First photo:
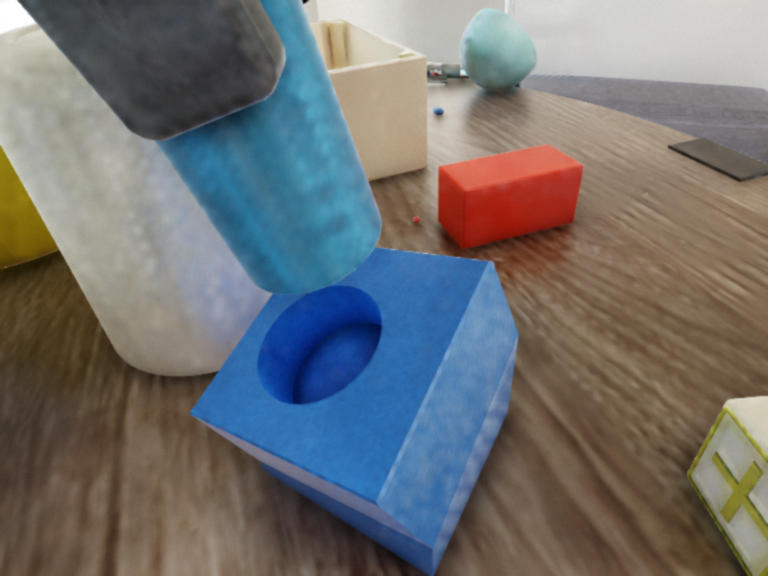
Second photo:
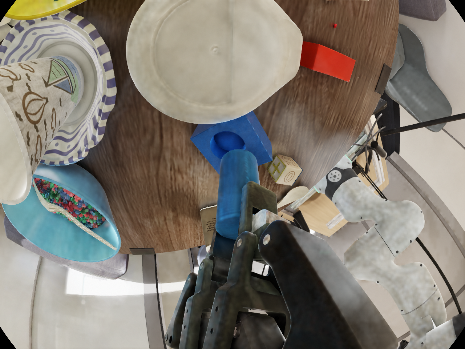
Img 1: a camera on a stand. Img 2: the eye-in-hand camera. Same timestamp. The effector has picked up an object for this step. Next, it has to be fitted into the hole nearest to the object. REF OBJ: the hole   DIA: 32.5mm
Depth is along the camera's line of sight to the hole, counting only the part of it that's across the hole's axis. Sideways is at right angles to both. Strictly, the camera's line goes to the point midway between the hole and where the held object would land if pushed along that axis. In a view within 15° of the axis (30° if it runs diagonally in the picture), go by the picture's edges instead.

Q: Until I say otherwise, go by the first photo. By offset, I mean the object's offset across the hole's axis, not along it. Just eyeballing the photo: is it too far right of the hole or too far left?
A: It's too far right.
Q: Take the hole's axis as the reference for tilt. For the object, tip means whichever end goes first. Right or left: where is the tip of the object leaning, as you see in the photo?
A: left
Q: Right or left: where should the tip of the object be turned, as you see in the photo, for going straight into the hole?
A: right
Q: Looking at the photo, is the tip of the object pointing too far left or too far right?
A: It's pointing too far left.
